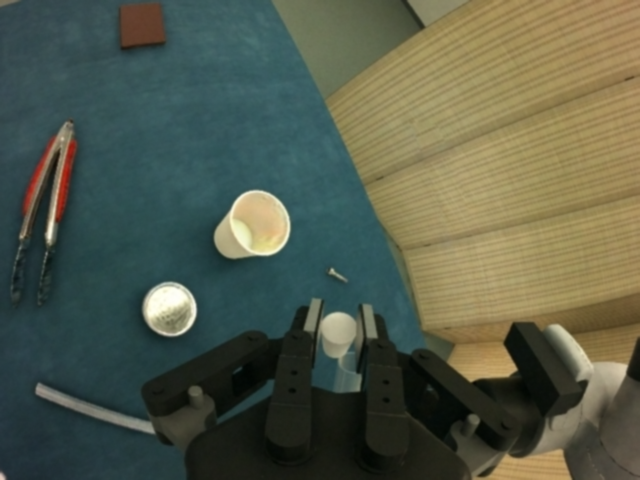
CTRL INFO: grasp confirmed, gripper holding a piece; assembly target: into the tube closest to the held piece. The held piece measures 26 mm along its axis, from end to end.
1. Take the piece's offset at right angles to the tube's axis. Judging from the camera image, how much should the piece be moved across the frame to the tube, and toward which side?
13.3 mm toward the right
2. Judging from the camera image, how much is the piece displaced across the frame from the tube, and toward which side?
13.3 mm toward the left
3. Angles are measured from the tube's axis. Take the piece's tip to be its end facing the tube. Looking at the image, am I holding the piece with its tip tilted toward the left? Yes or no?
Yes
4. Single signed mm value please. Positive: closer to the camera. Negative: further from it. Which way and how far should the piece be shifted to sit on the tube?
-7.3
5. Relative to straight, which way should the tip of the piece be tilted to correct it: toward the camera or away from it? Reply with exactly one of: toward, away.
toward
